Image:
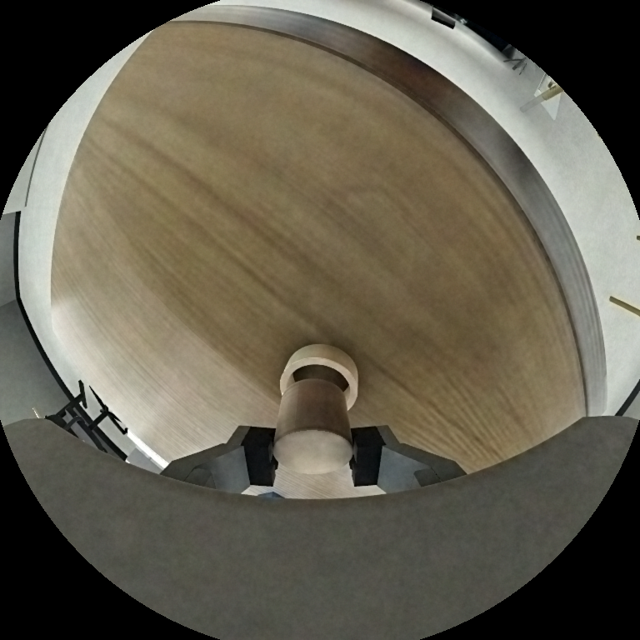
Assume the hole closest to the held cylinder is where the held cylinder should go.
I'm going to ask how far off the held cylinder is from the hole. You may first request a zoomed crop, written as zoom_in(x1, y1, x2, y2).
zoom_in(240, 300, 400, 460)
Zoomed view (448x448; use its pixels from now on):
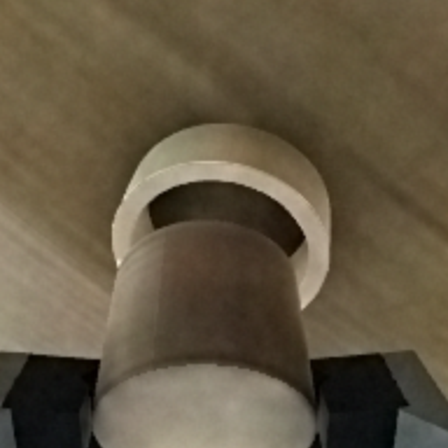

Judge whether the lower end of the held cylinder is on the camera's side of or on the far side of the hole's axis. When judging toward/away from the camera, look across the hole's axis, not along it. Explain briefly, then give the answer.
Leading end at [206, 289], hole at [218, 256]
Gap along the axis ≈ 13.8 mm
Pushed straight in, it lands at [218, 238]
Its miss has a component of 17.7 px towards the camera
Scale that way ≈ 4.28 px/mm
Offset = 17.7 / 4.28 = 4.1 mm
Final answer: Camera's side

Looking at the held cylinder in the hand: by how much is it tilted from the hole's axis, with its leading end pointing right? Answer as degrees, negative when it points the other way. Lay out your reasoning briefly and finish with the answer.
Leading end at [206, 289]
20 mm back along its center line: [205, 384]
If it were straight, that would be at [184, 381]
The difference has a component of 20.5 px right
At about 7.31 px/mm, that's 20.5 / 7.31 = 2.8 mm
Its back end leans asin(2.8 / 20) = 8° that way, so its leading end points left
Final answer: -8

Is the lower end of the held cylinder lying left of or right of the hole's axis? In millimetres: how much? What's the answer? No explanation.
0.9 mm left
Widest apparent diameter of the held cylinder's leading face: 181 px
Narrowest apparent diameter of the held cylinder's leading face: 131 px
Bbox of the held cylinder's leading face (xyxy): [116, 217, 296, 348]
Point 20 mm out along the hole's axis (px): [201, 333]
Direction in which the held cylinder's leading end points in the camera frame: [-0.01, -0.37, 0.93]
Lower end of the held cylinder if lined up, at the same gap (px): [207, 307]
